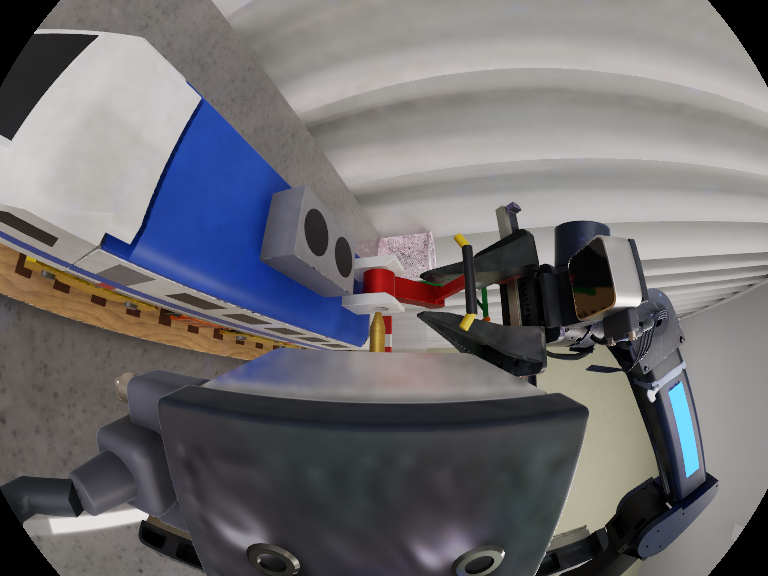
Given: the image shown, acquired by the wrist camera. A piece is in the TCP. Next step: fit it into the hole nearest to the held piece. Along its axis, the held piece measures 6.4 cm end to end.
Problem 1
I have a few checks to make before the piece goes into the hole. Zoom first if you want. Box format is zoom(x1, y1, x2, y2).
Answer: zoom(330, 280, 430, 380)
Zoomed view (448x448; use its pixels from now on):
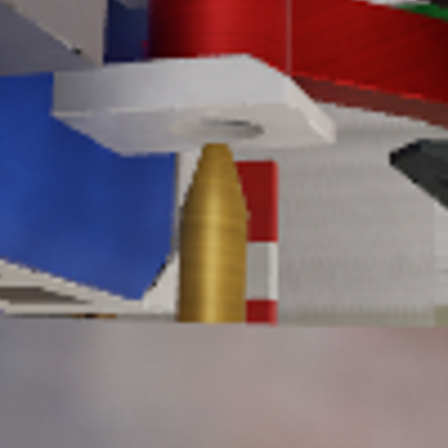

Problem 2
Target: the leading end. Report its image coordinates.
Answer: (216, 145)

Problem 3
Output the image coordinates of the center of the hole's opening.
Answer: (217, 128)

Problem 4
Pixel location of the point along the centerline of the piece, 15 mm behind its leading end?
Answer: (212, 272)

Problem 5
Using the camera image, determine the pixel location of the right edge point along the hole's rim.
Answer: (259, 130)

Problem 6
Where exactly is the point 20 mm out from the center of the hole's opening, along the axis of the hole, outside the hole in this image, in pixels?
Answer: (210, 292)

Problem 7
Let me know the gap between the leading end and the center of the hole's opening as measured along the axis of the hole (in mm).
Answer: 3.0 mm

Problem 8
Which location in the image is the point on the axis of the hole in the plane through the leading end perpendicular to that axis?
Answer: (216, 152)

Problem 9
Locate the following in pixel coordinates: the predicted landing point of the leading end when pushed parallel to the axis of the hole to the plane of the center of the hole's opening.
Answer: (217, 121)

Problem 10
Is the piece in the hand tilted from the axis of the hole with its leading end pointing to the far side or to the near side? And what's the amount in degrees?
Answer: Near side, 2°

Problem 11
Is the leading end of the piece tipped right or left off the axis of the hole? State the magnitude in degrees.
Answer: Left, 1°

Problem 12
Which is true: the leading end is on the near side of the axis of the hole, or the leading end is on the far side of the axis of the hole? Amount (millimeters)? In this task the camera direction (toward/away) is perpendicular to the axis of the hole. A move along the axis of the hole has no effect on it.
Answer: Can't tell exactly from this view: probably between 12.0 mm to the near side and 2.0 mm to the near side. I'd look again from closer, or from another side.
